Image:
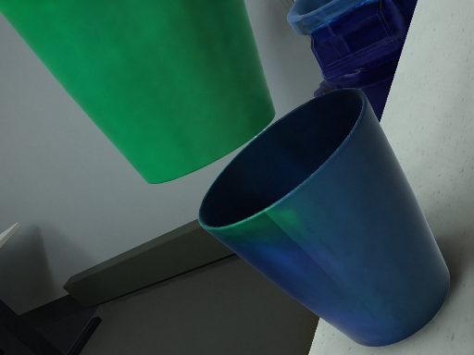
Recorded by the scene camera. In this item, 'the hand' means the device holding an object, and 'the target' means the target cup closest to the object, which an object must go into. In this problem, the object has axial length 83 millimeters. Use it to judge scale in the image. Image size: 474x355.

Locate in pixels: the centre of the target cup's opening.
(276, 154)
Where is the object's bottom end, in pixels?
(210, 146)
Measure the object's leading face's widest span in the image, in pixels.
147
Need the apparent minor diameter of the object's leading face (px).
29
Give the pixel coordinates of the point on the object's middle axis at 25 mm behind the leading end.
(175, 82)
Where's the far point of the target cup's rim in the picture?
(257, 136)
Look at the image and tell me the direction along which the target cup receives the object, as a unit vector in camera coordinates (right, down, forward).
[0.62, 0.72, 0.30]
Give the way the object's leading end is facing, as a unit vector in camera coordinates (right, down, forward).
[0.46, 0.85, 0.27]
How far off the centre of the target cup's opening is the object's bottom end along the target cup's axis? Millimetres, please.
21.7 mm
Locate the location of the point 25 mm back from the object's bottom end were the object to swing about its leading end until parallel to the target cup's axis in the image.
(163, 91)
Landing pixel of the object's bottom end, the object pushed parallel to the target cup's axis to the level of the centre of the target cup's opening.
(248, 190)
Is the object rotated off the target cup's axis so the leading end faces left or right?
left
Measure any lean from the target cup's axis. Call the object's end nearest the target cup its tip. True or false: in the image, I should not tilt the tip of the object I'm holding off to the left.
True
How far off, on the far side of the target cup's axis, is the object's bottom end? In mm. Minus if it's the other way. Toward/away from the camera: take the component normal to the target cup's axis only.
-10.8
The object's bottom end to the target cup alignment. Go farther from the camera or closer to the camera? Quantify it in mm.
10.8 mm farther
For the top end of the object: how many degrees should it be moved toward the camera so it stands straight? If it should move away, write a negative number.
+2°
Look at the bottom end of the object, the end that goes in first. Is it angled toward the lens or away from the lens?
toward
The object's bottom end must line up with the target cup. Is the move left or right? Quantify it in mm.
16.4 mm right
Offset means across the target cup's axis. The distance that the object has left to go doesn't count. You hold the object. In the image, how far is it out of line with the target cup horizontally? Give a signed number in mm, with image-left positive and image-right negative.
+16.4 mm
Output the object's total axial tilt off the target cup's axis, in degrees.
12
